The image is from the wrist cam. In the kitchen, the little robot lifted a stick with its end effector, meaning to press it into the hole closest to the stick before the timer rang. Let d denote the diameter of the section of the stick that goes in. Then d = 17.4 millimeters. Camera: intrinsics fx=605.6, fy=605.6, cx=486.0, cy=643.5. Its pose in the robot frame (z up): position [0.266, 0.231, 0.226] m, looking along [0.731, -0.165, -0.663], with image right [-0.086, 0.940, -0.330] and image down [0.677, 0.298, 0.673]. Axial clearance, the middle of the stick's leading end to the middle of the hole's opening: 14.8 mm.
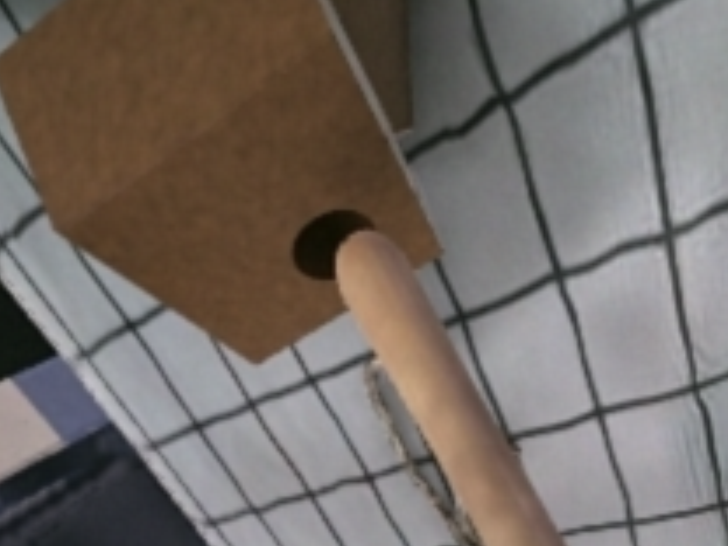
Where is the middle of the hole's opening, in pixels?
(335, 247)
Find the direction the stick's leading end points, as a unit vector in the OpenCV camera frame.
[-0.47, -0.87, 0.12]
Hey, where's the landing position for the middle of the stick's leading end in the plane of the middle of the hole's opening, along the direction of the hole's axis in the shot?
(337, 197)
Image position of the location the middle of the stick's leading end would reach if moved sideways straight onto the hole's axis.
(356, 298)
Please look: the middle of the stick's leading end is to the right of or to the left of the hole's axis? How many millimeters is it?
5 mm right
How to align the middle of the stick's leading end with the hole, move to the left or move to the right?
Left
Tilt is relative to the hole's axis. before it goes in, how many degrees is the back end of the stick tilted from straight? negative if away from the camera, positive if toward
+4°
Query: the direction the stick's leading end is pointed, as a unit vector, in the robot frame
[-0.47, -0.73, -0.51]
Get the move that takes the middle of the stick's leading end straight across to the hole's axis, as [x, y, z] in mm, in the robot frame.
[12.5, -5.4, -6.7]
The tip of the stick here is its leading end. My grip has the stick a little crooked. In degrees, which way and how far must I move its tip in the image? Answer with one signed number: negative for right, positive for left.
-6°
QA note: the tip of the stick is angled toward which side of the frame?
Left
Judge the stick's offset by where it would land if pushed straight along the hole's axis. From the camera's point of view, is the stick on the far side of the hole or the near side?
The near side
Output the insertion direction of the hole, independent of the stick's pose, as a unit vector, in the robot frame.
[-0.56, -0.64, -0.52]
